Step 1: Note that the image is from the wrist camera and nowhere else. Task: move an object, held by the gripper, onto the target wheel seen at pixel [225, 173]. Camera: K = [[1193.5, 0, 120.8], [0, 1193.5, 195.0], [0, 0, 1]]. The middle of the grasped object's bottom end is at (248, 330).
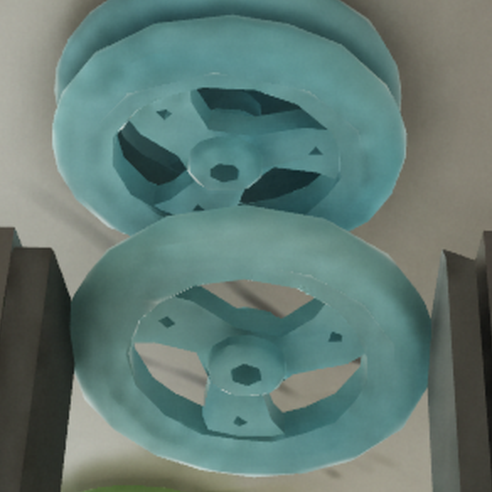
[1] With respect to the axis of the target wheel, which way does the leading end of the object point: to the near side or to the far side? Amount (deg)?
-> 13° to the far side
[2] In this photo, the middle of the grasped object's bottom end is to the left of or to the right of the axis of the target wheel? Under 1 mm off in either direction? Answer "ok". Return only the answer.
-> right
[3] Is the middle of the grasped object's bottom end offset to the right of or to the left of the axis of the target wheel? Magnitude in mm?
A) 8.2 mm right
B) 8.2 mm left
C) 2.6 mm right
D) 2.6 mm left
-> C
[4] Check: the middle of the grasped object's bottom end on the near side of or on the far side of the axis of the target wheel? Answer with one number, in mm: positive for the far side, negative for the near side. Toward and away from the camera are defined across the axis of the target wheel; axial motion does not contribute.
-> +7.3
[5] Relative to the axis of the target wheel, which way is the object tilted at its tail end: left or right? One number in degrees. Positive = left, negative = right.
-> +1
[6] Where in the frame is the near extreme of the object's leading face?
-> (257, 196)
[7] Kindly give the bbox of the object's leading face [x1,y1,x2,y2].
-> [74, 197, 430, 440]
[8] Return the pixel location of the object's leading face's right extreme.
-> (428, 342)
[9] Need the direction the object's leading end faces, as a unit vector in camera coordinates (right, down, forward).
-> [0.12, -0.65, 0.75]
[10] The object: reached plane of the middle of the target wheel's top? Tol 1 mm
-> no
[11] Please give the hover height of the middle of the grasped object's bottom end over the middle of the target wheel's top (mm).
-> 11.2
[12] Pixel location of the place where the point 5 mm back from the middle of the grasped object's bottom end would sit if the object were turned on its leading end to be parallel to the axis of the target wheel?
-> (246, 382)
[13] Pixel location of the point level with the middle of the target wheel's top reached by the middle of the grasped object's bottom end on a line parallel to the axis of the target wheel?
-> (252, 223)
